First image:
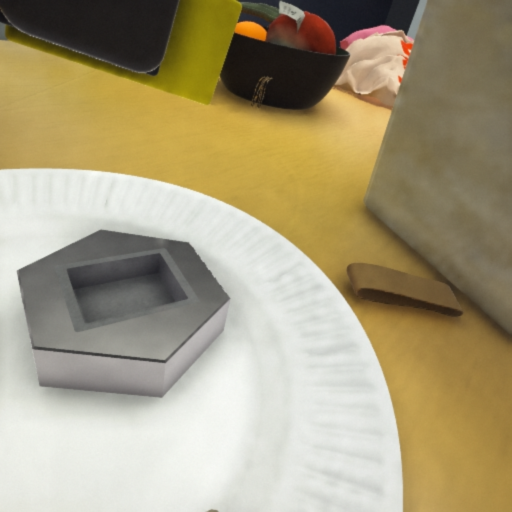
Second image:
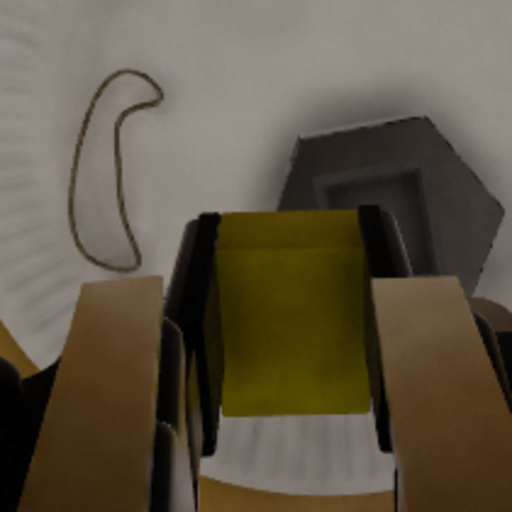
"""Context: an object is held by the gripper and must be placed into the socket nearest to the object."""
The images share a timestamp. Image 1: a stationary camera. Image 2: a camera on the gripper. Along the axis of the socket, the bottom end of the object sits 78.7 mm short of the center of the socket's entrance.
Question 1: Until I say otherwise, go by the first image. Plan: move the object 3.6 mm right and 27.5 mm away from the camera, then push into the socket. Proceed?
No. Tilt the object's back end 12 degrees left, pivoting on its leading end. Twist it 9 degrees counterclockwise, as seen from its back end. Then make that move, and guide it straight in.
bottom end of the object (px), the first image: [112, 59]
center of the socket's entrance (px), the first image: [127, 283]
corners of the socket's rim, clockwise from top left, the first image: [65, 268], [160, 252], [188, 298], [84, 323]
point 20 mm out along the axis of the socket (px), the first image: [127, 237]
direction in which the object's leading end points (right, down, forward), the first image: [-0.38, 0.80, 0.47]
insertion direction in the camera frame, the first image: [-0.19, 0.80, 0.56]
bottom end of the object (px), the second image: [293, 288]
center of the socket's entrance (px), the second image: [381, 234]
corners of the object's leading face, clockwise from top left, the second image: [219, 211], [362, 207], [361, 359], [228, 362]
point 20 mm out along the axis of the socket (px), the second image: [391, 249]
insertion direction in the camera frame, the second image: [-0.01, -0.12, 0.99]
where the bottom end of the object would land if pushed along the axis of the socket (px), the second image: [290, 213]
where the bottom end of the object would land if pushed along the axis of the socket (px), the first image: [115, 343]
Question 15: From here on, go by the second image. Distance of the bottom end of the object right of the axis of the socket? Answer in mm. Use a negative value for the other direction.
-27.0
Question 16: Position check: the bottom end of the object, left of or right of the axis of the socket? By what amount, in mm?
left, 27.0 mm
